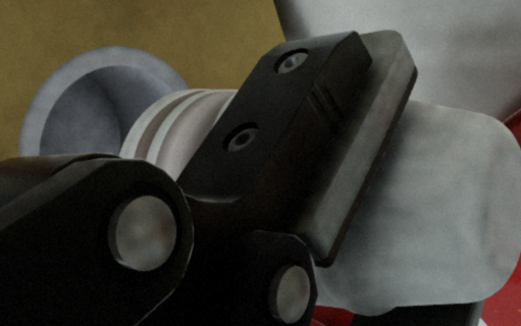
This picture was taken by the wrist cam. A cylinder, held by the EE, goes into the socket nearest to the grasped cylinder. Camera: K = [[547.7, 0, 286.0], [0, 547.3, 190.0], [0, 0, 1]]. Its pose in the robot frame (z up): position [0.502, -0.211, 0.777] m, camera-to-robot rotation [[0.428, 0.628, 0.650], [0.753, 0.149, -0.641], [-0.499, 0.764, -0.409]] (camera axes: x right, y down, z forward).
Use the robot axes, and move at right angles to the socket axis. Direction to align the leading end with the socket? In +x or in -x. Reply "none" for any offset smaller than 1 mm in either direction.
-x

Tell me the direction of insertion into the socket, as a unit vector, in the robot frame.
[0.00, -1.00, 0.00]

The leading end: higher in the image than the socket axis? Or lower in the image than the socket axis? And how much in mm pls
lower, 4.7 mm

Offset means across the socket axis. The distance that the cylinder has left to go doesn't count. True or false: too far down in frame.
True

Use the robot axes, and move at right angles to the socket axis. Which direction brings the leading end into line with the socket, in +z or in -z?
-z

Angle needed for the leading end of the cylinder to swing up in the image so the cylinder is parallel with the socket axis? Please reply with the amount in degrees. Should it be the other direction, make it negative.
6

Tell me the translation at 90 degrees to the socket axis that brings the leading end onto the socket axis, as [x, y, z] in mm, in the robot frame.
[-2.6, 0.0, -3.8]

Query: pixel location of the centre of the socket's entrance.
[125, 154]

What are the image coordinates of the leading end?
[199, 188]

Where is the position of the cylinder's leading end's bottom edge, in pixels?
[185, 287]

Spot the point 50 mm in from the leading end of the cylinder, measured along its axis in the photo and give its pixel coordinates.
[391, 202]

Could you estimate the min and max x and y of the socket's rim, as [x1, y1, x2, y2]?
[39, 65, 193, 239]

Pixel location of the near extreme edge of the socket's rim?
[41, 135]

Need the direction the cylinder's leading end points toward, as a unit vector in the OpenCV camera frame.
[-0.77, -0.05, 0.64]

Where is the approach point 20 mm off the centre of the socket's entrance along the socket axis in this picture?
[171, 163]

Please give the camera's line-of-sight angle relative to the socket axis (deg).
33 deg

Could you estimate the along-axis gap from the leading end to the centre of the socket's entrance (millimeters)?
31.5 mm

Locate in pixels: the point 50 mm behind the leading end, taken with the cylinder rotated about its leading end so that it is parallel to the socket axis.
[387, 231]

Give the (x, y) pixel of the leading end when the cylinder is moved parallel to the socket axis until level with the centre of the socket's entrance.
[122, 171]

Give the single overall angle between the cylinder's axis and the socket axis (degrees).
6 deg
